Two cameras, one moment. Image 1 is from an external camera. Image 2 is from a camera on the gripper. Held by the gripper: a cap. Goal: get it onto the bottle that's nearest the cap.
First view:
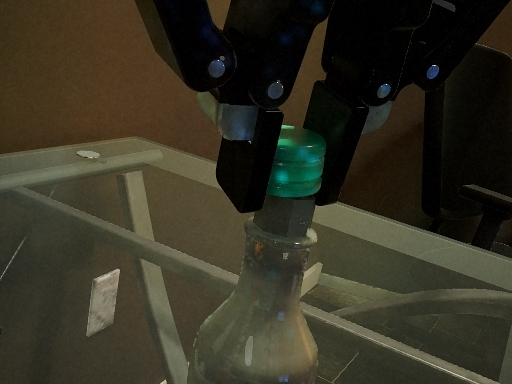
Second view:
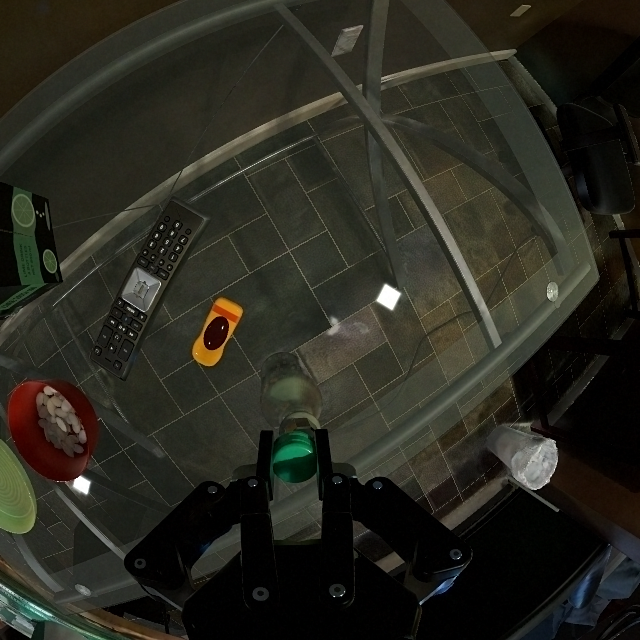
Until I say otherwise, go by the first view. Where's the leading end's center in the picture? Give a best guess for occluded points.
(281, 183)

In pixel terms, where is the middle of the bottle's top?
(289, 190)

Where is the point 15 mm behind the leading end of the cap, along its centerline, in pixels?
(287, 140)

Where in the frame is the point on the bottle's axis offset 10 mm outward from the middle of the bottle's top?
(294, 162)

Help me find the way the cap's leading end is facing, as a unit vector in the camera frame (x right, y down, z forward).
[-0.11, 0.92, 0.37]

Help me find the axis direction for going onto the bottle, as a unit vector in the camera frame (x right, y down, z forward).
[-0.18, 0.94, 0.29]

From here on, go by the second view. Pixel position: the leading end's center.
(294, 449)

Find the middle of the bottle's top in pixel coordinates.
(303, 441)

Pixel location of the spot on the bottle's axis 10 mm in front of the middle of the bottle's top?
(306, 449)

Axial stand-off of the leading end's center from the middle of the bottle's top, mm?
3.6 mm

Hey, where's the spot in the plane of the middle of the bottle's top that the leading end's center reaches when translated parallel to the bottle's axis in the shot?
(293, 447)

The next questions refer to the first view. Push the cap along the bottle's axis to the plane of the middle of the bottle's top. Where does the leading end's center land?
(279, 193)

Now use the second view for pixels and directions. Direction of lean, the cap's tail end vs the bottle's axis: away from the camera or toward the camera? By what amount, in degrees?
away, 1°

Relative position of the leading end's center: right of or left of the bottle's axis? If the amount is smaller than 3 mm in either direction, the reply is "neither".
left

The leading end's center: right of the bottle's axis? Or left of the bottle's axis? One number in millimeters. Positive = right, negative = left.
-6.4

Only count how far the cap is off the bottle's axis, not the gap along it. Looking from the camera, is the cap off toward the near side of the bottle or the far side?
Far side

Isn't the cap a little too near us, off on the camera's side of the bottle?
No

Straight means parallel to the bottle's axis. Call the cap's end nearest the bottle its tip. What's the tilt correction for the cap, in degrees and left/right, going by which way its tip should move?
6° left

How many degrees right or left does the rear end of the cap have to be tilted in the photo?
6° right.

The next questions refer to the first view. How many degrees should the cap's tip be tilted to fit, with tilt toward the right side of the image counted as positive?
-4°

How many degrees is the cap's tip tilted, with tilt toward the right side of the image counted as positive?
4°

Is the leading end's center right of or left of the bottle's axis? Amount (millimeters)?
left, 2.9 mm

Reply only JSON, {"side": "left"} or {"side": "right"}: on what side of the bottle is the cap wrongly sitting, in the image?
{"side": "left"}
